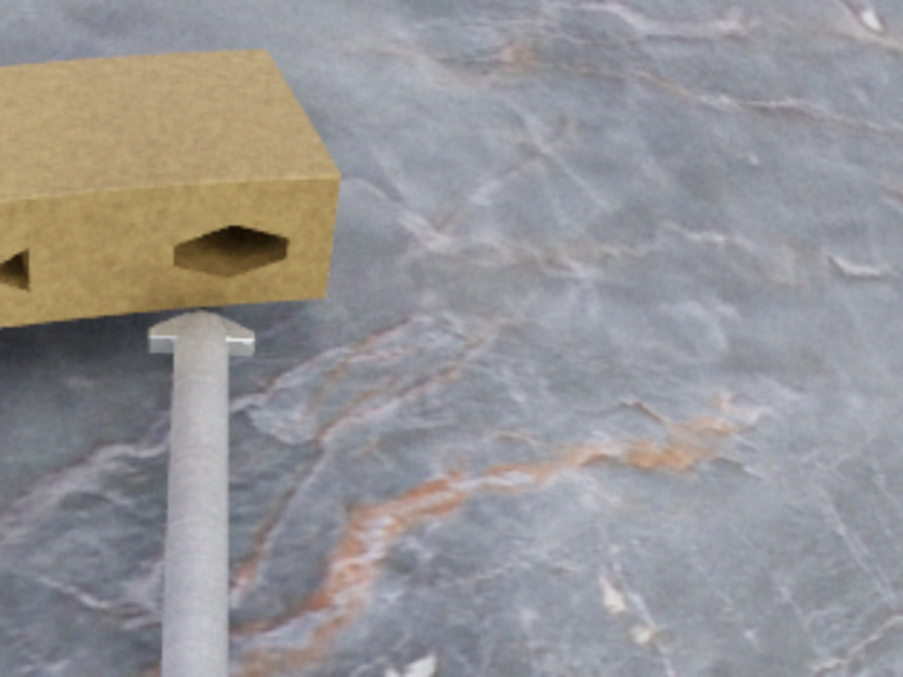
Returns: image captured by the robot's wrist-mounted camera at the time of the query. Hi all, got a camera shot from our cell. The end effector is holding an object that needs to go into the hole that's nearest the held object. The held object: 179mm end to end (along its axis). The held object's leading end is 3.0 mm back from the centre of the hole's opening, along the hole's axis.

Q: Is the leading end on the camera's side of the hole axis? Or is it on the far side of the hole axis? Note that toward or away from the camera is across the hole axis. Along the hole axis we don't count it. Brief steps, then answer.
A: Leading end at (201, 320), hole at (231, 251)
Gap along the axis ≈ 3.0 mm
Pushed straight in, it lands at (196, 308)
Its miss has a component of 41.3 px away from the camera
Scale that way ≈ 5.76 px/mm
Offset = 41.3 / 5.76 = 7.2 mm
Answer: Far side

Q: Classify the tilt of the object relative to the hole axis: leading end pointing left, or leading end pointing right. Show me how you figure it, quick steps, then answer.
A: Leading end at (201, 320)
50 mm back along its center line: (196, 568)
If it were straight, that would be at (291, 567)
The difference has a component of 88.4 px left
At about 8.81 px/mm, that's 88.4 / 8.81 = 10.0 mm
Its tail end leans asin(10.0 / 50) = 12° that way, so its leading end points right
Answer: Right

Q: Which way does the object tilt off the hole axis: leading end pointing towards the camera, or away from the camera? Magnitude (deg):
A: Away, 5°

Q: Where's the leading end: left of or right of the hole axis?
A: Left
